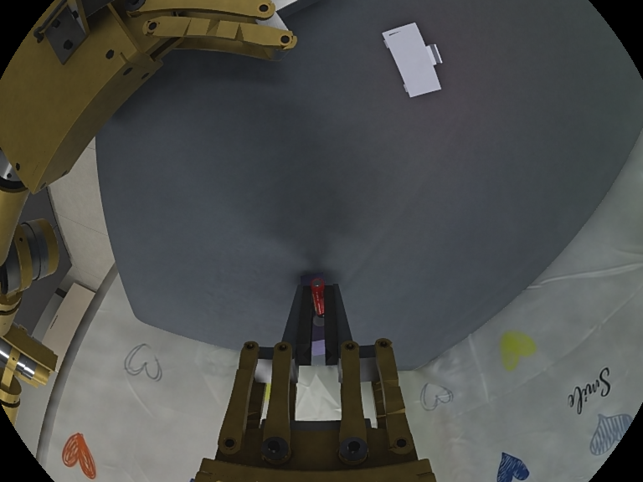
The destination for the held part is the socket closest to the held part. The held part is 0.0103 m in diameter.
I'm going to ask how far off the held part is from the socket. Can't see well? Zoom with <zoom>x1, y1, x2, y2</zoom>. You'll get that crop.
<zoom>270, 260, 370, 360</zoom>
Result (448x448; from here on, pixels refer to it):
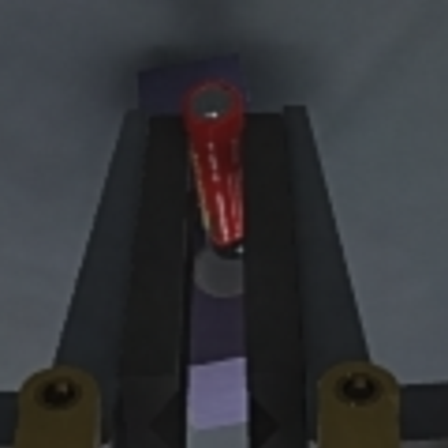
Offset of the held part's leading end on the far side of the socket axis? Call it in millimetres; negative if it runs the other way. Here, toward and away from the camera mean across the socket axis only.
5
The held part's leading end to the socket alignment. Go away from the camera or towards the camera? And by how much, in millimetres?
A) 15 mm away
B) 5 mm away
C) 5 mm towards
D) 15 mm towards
C
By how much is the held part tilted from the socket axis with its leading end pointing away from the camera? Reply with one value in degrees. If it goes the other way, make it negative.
-1.0
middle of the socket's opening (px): (225, 267)
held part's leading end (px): (233, 242)
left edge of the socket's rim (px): (197, 272)
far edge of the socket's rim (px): (221, 244)
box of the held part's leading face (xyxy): [208, 221, 258, 263]
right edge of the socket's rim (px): (253, 263)
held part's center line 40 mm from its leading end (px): (213, 117)
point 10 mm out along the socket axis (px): (221, 241)
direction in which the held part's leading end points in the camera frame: [0.09, 0.76, 0.64]
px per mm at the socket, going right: 5.0
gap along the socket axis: 1 mm
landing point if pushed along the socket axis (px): (233, 245)
